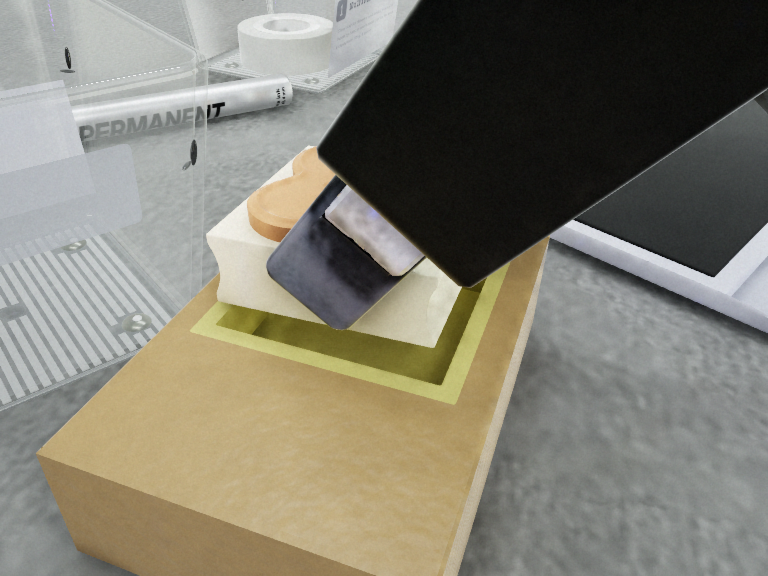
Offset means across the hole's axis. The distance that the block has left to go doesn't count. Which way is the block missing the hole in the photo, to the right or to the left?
It's missing it to the left.

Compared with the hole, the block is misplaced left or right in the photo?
Left

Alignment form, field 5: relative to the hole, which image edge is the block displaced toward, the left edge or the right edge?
Left edge

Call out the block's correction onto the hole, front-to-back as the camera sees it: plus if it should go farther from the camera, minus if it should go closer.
-6.6 mm

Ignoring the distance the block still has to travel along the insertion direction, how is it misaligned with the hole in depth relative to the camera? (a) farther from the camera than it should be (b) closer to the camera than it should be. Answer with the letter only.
a

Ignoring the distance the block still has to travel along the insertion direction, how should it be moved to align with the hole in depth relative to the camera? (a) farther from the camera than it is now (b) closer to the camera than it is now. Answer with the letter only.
b

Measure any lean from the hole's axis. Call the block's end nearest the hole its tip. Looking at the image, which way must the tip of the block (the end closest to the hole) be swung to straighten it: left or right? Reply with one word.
left

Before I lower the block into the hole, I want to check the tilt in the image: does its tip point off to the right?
Yes

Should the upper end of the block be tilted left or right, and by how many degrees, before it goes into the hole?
Right, 2 degrees

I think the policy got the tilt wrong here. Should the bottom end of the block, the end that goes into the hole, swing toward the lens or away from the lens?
away

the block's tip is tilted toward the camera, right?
yes
